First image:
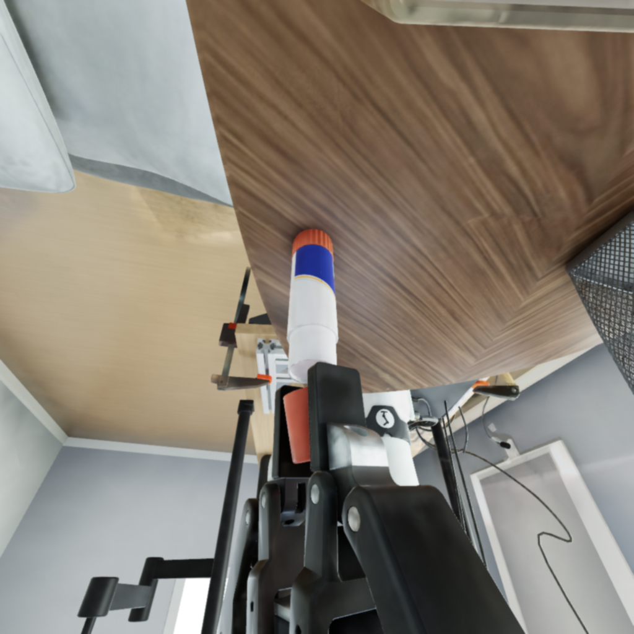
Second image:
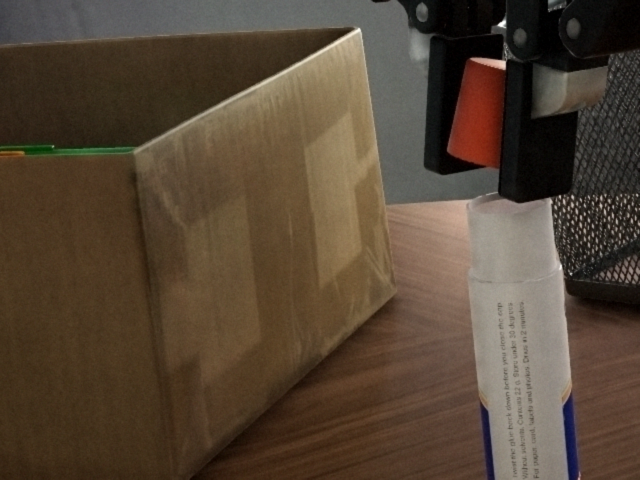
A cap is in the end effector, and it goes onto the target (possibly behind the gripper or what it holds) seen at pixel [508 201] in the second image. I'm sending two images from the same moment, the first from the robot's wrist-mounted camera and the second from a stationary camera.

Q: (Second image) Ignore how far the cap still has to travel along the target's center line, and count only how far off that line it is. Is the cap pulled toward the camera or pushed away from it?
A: pushed
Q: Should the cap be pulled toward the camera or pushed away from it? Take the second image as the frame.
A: pulled
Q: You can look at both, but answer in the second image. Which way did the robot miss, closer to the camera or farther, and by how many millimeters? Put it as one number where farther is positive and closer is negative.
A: +1.4 mm
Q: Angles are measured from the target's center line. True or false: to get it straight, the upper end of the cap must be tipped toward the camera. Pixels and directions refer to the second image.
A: True
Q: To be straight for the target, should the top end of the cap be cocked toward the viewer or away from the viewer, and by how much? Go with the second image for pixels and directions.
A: Toward the viewer, 6°
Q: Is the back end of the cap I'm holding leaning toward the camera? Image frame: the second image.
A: No.
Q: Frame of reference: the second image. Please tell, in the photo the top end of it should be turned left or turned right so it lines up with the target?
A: left
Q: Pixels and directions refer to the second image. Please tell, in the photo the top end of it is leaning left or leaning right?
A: right
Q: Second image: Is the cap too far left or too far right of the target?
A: left
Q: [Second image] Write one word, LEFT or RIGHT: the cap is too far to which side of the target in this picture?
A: LEFT
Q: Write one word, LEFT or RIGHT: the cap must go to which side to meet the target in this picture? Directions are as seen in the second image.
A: RIGHT
